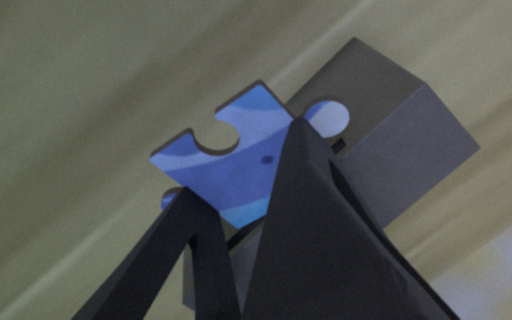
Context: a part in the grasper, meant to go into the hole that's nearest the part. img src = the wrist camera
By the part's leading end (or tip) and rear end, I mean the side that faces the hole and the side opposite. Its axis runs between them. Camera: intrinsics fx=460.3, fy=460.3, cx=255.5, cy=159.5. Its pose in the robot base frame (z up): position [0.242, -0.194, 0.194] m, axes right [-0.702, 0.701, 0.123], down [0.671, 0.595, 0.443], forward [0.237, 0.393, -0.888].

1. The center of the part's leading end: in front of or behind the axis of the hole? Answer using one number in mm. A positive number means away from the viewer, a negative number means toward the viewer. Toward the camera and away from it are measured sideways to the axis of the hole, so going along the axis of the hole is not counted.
-14.8
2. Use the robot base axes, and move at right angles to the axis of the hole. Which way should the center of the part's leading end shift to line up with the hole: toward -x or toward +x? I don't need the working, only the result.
+x
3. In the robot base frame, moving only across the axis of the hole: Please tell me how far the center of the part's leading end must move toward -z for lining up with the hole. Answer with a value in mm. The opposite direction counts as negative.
12.4
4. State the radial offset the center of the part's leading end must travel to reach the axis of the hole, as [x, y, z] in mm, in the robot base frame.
[9.7, 0.0, -12.4]
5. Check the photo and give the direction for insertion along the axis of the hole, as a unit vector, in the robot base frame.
[0.00, 1.00, 0.00]
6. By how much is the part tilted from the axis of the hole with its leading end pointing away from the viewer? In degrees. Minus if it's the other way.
9
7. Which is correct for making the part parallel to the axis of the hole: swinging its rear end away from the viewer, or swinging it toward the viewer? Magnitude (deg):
9 deg away
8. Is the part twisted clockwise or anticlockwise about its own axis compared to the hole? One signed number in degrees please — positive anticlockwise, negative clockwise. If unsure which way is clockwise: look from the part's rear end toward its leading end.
-15
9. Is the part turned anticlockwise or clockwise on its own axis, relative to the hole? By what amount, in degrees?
15 deg clockwise
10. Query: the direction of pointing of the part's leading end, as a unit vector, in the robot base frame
[0.08, 0.99, -0.15]
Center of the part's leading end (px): (287,199)
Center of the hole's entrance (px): (270,207)
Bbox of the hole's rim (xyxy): [203, 137, 346, 274]
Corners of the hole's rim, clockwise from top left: (203,262), (341,137), (346,145), (204,274)
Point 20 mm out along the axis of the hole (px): (228,174)
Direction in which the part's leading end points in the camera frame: [0.62, 0.57, 0.54]
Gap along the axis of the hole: 5.2 mm
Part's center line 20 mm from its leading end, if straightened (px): (241,161)
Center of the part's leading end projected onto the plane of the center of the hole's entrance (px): (298,208)
